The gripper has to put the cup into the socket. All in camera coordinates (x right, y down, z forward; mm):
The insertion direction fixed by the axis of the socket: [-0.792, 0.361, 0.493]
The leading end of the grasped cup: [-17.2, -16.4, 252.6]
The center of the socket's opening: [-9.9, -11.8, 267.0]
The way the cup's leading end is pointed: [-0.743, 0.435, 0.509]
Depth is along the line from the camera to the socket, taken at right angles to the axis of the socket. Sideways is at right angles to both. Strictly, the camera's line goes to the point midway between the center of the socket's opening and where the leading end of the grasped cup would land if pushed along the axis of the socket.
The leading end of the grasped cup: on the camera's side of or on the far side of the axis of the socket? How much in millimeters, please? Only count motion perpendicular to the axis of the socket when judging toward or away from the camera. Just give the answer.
14 mm to the camera's side

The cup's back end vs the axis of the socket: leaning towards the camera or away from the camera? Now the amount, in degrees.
1 deg towards

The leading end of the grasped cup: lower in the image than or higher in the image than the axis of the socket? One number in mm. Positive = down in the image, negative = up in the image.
-8

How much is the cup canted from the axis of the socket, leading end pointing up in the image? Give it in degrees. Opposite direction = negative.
-5
